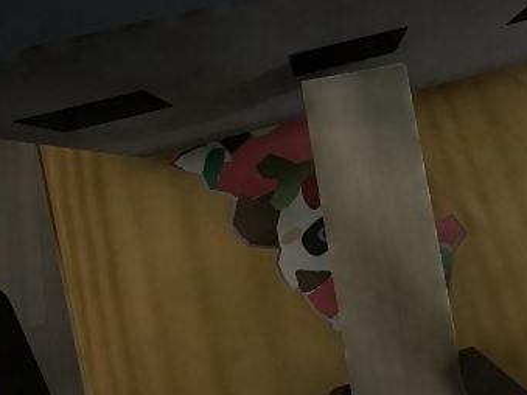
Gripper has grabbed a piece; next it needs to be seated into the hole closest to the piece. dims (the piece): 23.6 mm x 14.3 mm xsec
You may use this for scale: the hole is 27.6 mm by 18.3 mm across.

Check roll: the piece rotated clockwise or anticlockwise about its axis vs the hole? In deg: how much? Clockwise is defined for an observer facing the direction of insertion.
7.8° anticlockwise

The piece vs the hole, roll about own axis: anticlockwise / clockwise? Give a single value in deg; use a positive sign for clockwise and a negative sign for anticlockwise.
-7.8

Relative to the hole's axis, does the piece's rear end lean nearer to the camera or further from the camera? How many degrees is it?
3.1° further
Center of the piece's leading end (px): (353, 76)
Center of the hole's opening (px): (346, 53)
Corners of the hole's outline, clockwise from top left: (288, 55), (409, 26), (394, 52), (293, 77)
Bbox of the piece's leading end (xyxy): [300, 61, 405, 89]
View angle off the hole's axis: 73.2°
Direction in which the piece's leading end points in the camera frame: [-0.16, -0.98, 0.08]
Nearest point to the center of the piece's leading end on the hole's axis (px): (353, 77)
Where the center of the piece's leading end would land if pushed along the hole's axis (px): (347, 53)
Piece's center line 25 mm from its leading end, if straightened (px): (381, 178)
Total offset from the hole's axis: 0.3 mm
